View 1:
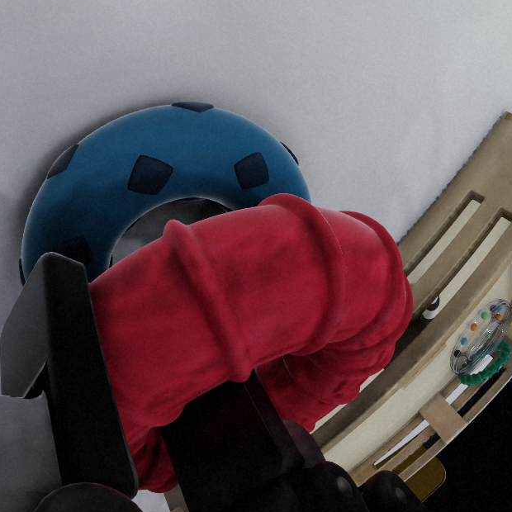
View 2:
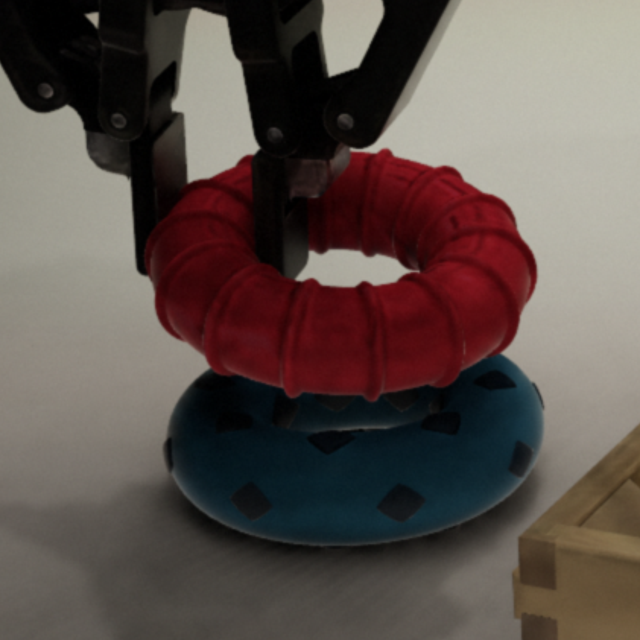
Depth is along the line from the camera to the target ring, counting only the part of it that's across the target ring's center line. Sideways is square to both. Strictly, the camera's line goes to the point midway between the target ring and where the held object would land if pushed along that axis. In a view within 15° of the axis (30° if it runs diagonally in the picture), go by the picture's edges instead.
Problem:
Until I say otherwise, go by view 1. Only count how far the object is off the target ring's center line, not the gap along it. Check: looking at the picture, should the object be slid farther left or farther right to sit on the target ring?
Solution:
Farther right

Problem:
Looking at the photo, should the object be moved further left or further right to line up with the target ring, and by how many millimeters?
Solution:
Further right, 3 mm

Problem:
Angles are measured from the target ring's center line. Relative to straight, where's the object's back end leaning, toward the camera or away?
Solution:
It's leaning away from the camera.

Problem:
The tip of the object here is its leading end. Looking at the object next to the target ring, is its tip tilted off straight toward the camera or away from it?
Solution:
Its tip is tilted off toward the camera.
